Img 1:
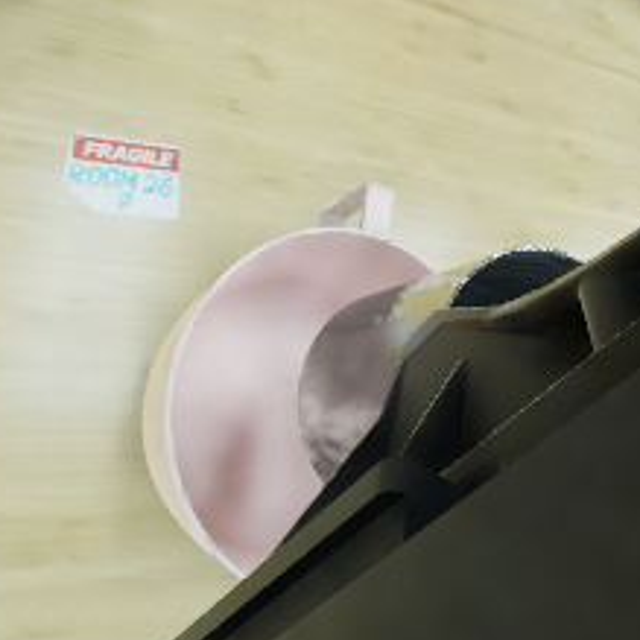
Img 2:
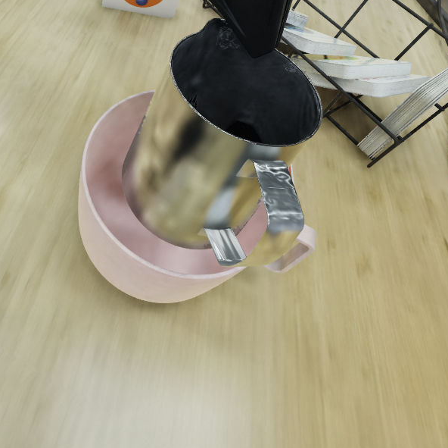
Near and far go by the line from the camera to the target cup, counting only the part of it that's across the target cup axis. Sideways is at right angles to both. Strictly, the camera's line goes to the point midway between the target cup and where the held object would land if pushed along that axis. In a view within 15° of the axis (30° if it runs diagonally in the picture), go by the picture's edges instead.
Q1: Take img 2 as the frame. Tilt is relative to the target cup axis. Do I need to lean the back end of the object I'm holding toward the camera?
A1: Yes.
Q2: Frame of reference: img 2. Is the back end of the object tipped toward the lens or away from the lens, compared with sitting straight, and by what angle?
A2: Away from the lens, 3°
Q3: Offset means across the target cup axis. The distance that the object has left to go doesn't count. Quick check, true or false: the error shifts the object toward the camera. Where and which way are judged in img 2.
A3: True
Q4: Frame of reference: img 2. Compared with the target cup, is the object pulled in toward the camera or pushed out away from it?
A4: Pulled in
